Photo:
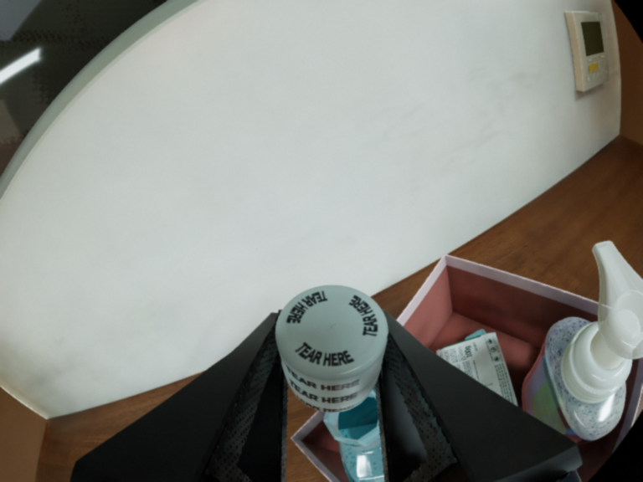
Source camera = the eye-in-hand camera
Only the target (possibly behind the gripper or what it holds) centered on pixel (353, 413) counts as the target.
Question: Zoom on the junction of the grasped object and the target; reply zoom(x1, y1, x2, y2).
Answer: zoom(220, 230, 440, 450)
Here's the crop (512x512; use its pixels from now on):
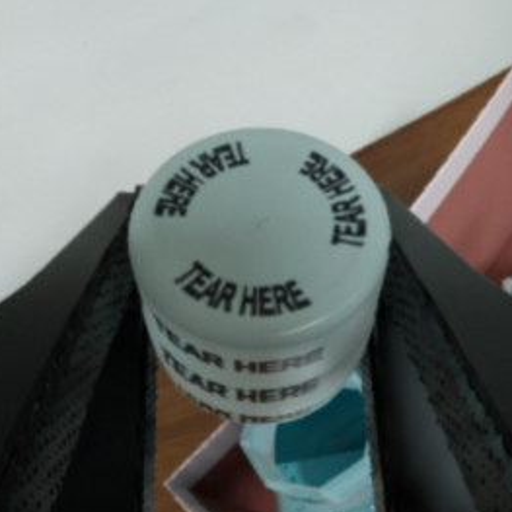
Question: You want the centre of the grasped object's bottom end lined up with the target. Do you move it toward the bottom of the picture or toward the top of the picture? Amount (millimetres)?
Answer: 10.3 mm down
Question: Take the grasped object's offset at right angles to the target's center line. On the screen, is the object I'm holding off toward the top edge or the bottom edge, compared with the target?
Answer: top
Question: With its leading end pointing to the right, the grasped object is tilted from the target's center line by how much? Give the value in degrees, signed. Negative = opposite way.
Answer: -22
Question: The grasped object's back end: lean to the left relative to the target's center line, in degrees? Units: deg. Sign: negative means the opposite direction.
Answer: -22
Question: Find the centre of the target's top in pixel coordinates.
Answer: [309, 427]
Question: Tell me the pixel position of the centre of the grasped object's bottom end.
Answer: [260, 331]
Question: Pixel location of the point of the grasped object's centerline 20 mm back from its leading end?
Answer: [259, 272]
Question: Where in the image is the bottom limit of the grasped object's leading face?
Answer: [262, 426]
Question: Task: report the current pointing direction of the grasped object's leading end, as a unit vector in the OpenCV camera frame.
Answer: [0.04, 0.77, 0.63]
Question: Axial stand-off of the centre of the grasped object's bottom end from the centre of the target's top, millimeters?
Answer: 22.7 mm
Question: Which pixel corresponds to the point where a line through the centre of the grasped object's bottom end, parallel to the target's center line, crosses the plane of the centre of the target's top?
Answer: [307, 375]
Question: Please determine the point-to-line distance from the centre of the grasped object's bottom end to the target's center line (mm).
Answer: 10.3
